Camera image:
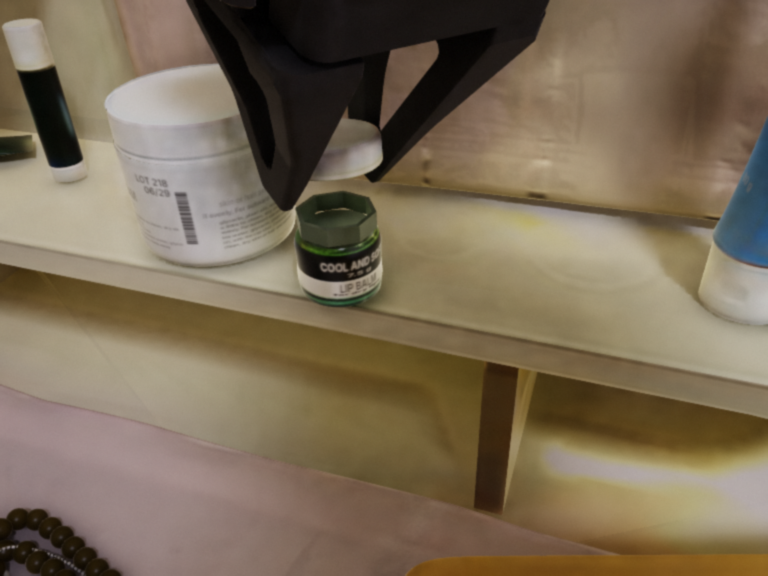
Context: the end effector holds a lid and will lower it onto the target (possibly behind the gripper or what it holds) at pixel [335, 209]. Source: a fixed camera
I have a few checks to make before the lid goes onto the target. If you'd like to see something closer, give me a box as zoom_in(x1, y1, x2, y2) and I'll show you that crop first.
zoom_in(230, 140, 410, 320)
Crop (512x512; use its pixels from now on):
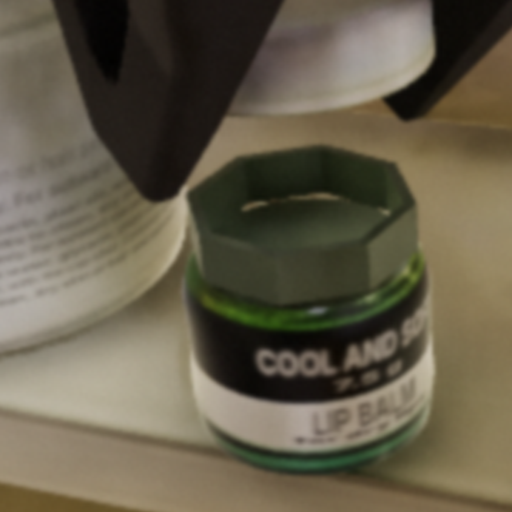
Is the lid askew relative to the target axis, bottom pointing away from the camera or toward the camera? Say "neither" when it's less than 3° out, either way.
toward
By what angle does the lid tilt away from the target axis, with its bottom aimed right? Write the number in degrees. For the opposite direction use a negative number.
1
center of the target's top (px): [300, 198]
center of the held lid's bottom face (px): [289, 61]
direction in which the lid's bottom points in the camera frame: [0.06, 0.85, 0.53]
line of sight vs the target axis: 61°
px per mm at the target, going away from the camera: 4.1
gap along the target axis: 17.5 mm
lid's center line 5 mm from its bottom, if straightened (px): [286, 19]
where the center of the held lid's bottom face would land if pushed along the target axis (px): [300, 200]
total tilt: 4°
